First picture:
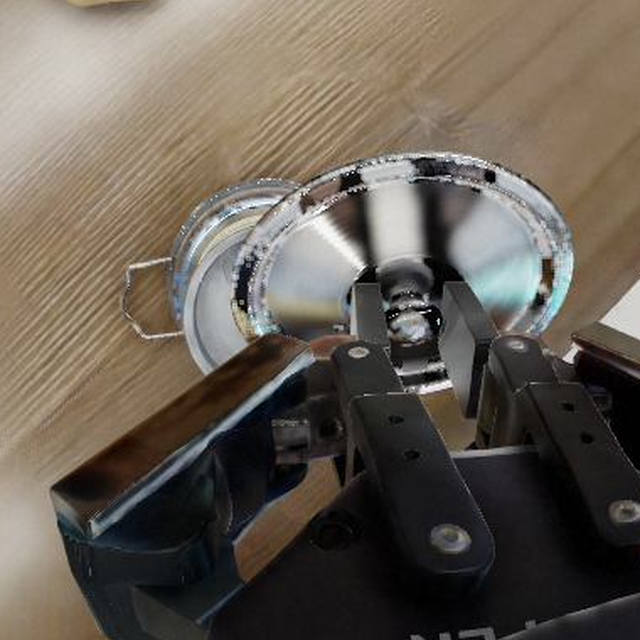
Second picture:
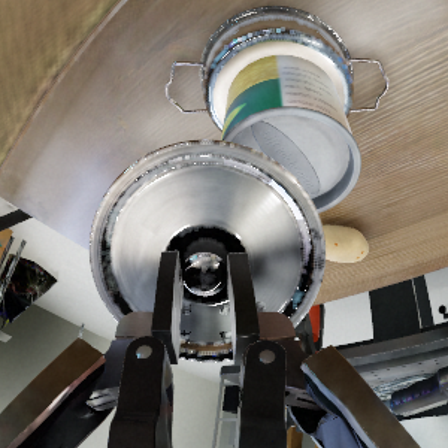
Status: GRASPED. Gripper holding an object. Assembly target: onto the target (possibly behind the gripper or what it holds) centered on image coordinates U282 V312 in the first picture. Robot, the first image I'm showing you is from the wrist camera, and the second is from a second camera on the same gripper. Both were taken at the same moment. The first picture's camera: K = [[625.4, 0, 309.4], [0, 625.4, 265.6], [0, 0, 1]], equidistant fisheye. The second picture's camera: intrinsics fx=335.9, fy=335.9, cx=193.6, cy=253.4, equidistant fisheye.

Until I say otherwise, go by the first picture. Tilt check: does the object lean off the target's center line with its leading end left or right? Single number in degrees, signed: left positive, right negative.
-4

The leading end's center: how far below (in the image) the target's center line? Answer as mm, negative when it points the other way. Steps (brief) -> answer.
Leading end at (404, 291), target at (282, 312)
Gap along the axis ≈ 40.9 mm
Pushed straight on, it lands at (371, 269)
Its miss has a component of 40.4 px up in the image
Scale that way ≈ 2.85 px/mm
Offset = 40.4 / 2.85 = 14.2 mm
Answer: -14.2

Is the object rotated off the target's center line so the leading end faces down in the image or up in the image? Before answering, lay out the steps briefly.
Leading end at (404, 291)
10 mm back along its center line: (409, 317)
If it were straight, that would be at (414, 298)
The difference has a component of 21.3 px down in the image
At about 3.6 px/mm, that's 21.3 / 3.6 = 5.9 mm
Its rear end leans asin(5.9 / 10) = 36° that way, so its leading end points up in the image
Answer: Up
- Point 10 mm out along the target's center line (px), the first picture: (284, 319)
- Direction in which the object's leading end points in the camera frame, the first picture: [-0.03, -0.70, 0.71]
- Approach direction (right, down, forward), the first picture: [-0.13, -0.14, 0.98]
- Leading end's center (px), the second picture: (206, 262)
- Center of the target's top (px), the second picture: (285, 174)
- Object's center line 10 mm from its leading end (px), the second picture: (205, 272)
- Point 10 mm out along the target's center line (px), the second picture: (286, 190)
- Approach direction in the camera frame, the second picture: [0.14, -0.83, 0.54]
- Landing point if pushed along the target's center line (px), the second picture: (216, 190)
